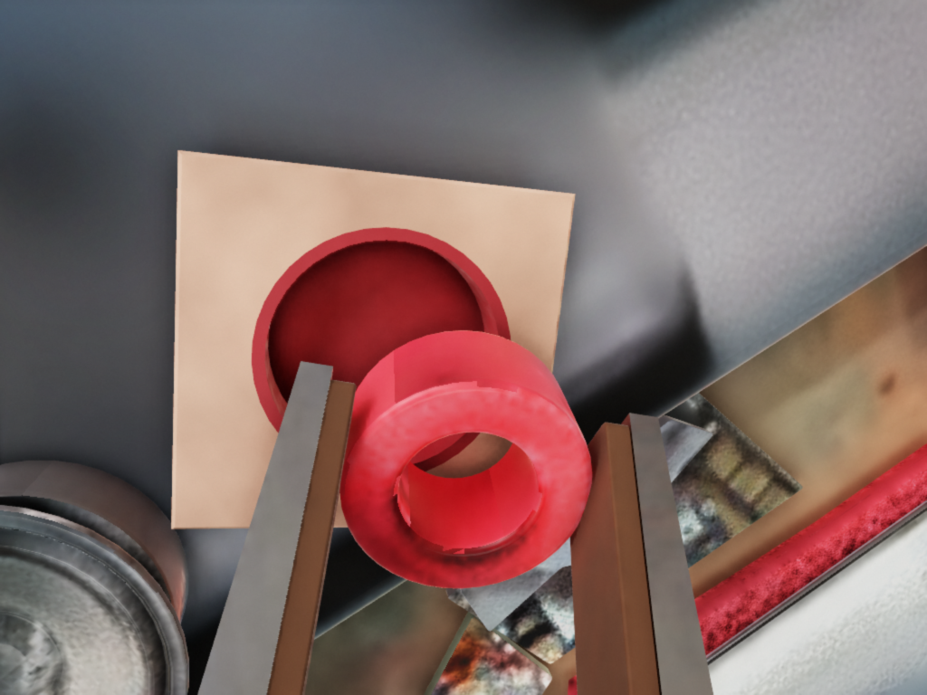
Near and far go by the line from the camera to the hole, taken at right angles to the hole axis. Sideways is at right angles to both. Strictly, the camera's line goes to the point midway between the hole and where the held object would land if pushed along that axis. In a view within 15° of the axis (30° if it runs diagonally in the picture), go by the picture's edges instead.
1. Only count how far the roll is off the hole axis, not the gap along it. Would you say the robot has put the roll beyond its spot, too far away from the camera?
Yes
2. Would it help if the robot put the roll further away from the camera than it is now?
No
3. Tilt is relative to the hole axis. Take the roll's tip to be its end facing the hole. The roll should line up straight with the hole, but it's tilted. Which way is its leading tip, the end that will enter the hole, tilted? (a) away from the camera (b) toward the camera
b
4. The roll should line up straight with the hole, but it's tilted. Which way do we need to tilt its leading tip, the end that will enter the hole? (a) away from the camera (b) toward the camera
a
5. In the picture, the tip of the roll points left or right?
right
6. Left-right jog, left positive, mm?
3.7 mm
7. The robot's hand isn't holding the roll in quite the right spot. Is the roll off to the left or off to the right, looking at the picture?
It's off to the right.
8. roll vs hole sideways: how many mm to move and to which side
3.7 mm, left
